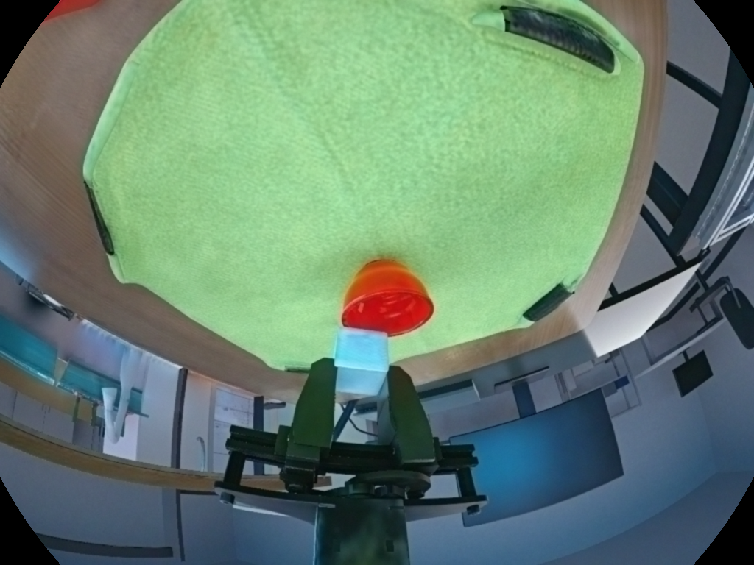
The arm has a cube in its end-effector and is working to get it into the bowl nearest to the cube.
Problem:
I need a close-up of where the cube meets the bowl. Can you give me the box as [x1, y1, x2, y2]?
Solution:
[280, 190, 540, 450]
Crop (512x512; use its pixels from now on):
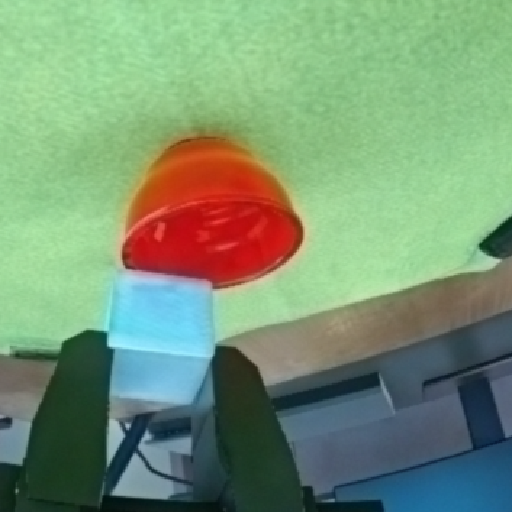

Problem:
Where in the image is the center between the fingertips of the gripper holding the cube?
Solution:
(153, 369)

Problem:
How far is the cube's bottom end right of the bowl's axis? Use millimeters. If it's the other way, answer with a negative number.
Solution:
-16.3

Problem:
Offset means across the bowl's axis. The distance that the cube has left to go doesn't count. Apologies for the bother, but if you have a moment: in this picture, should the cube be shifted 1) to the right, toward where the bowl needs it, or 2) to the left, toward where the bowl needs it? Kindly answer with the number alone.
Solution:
1

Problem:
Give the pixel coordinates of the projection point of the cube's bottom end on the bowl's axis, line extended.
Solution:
(218, 281)

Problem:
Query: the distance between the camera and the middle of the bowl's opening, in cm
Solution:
14.8 cm

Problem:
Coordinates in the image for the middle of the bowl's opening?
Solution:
(213, 251)

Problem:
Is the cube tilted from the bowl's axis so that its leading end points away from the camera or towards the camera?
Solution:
Away

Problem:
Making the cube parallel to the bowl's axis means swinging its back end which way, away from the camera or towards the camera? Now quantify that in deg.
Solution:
Away, 14.7°

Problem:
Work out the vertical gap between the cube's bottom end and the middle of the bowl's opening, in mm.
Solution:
8.6 mm

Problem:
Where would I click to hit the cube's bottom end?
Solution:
(156, 301)

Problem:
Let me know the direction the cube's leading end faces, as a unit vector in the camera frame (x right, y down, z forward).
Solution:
[-0.01, -0.64, 0.77]

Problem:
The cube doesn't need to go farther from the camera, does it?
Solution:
No, it doesn't.

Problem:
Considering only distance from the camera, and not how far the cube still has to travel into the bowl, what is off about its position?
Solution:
It is too far from the camera

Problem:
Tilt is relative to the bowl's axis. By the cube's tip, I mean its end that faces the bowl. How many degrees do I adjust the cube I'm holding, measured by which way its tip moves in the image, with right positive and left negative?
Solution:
-5.2°

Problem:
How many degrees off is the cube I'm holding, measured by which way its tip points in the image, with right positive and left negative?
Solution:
5.2°

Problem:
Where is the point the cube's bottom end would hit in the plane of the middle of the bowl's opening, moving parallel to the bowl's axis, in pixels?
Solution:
(153, 271)

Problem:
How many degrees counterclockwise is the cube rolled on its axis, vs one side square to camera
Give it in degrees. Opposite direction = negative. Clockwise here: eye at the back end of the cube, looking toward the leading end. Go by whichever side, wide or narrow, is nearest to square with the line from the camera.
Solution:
-8.3

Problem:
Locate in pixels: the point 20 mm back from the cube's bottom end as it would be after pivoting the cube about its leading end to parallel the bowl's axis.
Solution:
(164, 374)
